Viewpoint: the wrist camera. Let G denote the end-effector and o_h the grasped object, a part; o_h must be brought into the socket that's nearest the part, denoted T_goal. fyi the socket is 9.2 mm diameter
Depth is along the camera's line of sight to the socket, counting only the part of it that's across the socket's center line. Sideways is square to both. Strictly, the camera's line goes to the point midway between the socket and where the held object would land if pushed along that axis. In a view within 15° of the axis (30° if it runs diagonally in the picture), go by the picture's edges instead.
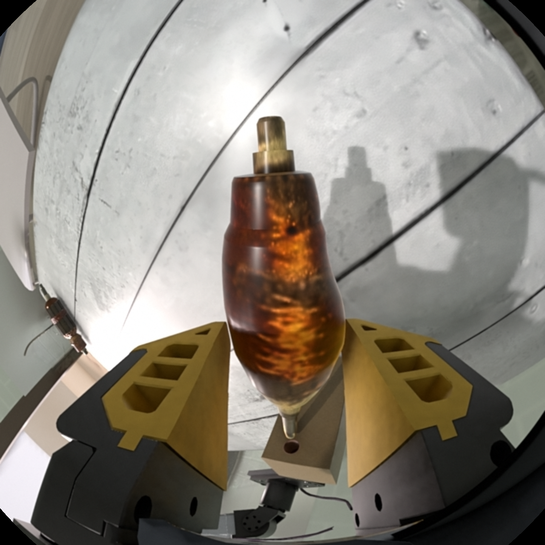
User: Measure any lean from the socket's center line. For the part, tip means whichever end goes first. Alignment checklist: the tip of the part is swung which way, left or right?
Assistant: left
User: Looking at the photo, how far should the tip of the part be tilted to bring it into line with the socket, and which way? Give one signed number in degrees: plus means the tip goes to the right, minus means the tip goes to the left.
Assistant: 11°
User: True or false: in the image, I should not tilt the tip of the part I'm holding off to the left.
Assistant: True
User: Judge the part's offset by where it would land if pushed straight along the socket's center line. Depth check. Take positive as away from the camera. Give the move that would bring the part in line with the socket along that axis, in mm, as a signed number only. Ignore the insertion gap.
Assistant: -7
